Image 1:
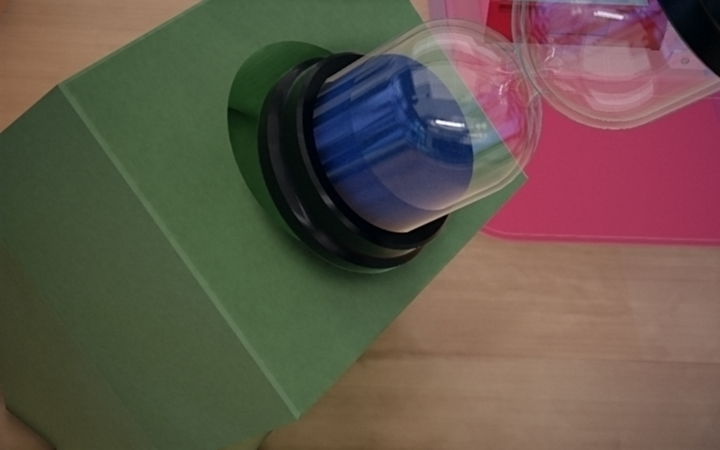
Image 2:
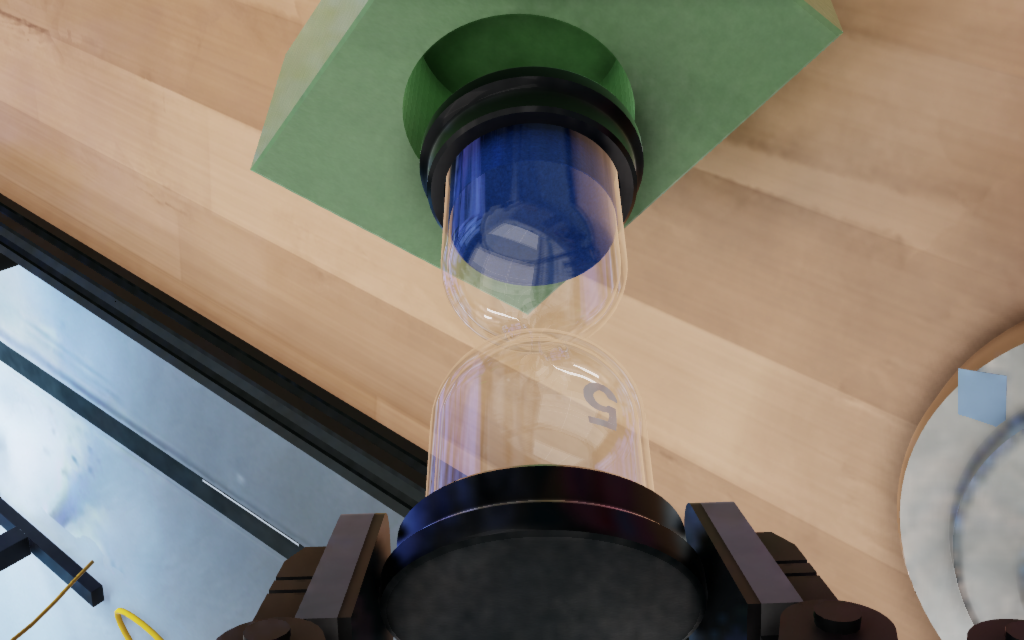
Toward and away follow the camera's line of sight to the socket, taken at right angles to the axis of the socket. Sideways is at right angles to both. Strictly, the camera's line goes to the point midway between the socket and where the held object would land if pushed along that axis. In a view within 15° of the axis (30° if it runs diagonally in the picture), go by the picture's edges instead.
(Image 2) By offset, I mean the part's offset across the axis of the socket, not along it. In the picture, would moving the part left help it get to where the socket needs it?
Yes

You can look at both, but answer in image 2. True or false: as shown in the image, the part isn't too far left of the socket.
True

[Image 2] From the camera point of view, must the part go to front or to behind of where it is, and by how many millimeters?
To front, 6 mm
